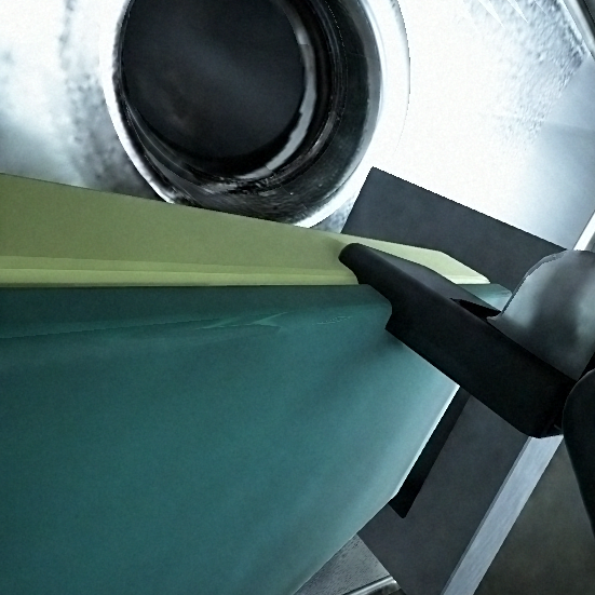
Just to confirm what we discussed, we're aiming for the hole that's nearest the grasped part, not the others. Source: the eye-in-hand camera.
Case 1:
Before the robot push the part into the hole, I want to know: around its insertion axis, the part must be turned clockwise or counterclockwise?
Counterclockwise
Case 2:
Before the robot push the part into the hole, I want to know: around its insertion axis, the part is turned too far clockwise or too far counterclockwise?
Too far clockwise
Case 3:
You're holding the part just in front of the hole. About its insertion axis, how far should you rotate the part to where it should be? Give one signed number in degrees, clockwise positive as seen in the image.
-3°
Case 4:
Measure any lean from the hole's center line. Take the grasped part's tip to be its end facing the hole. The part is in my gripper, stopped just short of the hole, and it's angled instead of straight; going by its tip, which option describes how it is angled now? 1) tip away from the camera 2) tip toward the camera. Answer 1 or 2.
1
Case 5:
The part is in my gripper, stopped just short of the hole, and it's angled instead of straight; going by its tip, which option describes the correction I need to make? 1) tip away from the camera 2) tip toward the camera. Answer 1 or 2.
2
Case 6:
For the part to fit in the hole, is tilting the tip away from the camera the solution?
No
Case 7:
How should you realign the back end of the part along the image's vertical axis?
Tilt it up
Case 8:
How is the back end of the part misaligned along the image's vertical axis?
Tilted down
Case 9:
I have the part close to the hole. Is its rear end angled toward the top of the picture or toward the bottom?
Bottom
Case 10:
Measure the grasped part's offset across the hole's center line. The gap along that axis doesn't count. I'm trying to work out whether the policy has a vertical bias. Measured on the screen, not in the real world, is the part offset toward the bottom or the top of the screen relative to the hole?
Top
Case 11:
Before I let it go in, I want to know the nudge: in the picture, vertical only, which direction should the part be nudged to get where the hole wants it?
Down
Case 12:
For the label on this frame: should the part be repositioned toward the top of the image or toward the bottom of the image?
Bottom
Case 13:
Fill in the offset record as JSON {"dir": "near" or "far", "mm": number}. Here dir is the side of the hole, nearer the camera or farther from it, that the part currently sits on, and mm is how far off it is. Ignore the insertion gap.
{"dir": "near", "mm": 10}
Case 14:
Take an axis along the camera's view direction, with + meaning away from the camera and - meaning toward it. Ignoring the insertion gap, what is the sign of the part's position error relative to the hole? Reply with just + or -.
-
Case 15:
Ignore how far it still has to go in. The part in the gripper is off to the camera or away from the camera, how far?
To the camera, 10 mm.
